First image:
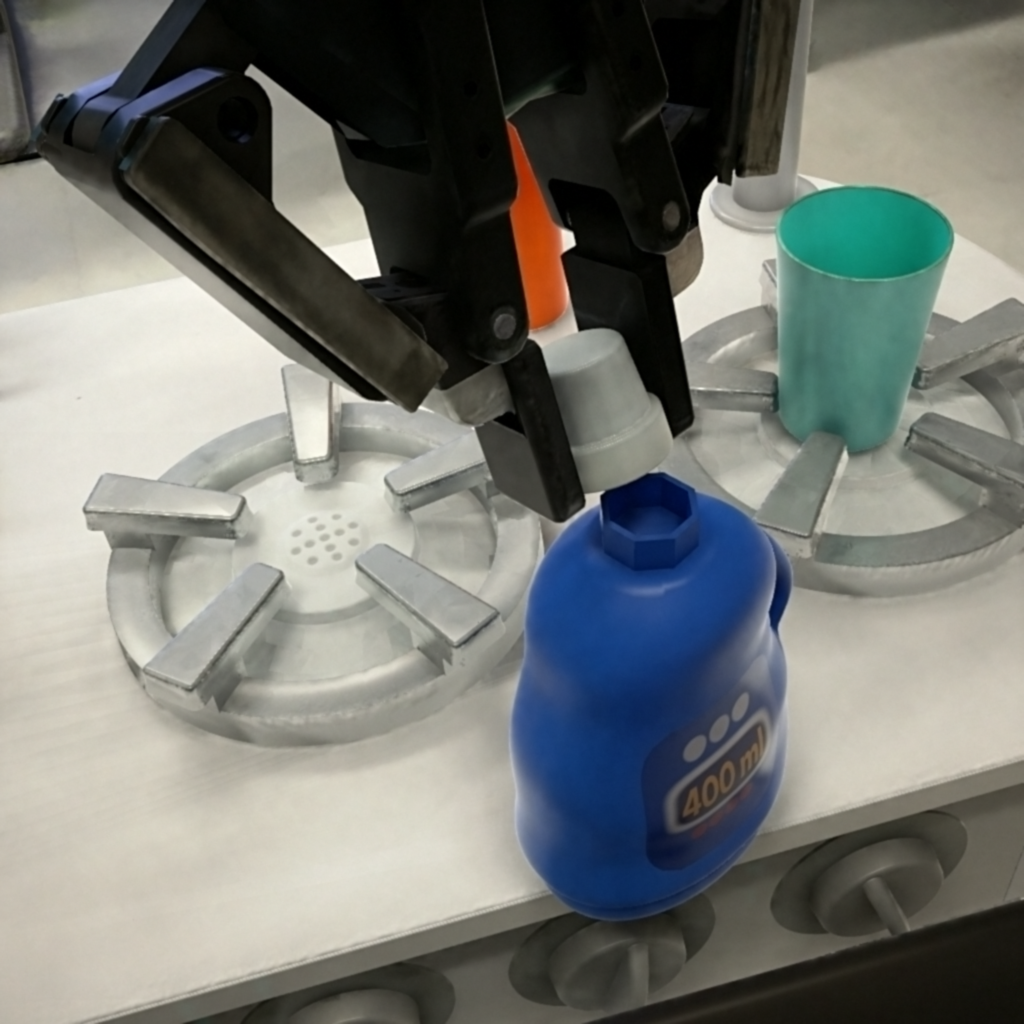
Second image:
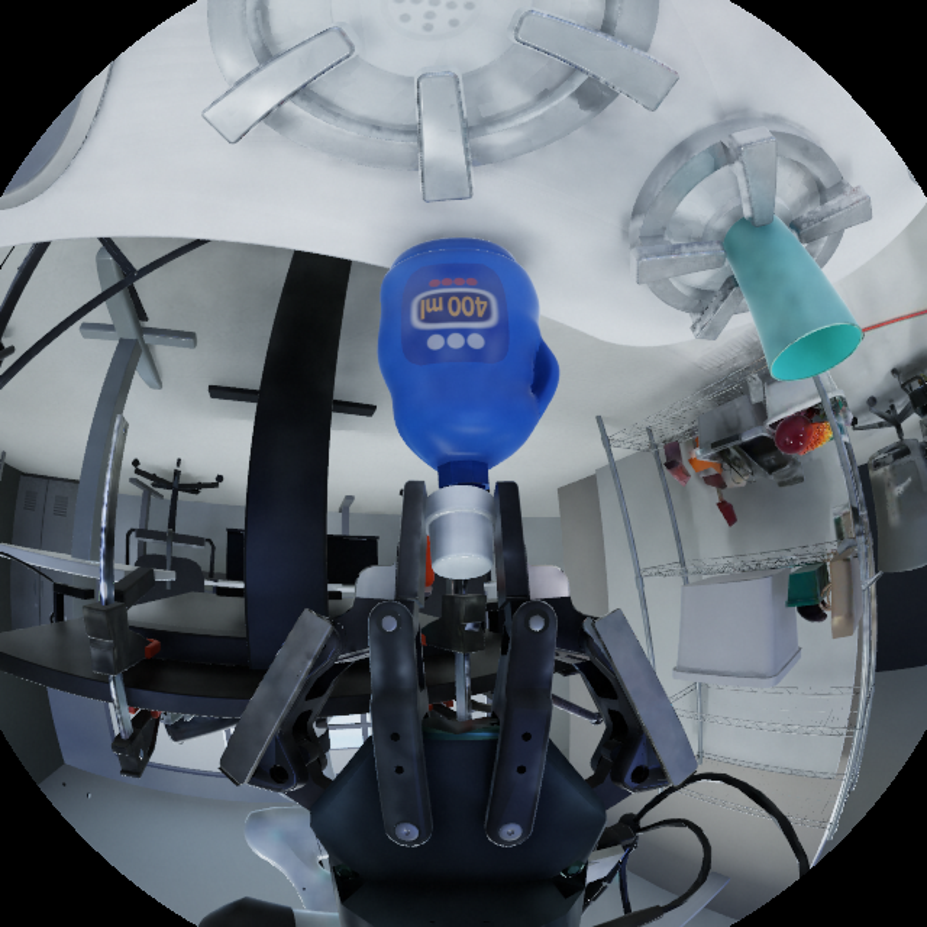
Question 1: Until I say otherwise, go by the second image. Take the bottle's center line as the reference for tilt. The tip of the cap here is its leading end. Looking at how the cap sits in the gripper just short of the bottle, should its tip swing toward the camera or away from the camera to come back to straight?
Its tip should swing 23.4° toward the camera.
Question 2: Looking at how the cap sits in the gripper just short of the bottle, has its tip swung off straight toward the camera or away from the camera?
Its tip has swung 23.4° away from the camera.
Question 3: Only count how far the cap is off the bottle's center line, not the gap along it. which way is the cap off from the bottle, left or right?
left
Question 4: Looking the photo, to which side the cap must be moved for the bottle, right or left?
Right
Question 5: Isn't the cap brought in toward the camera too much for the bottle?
Yes
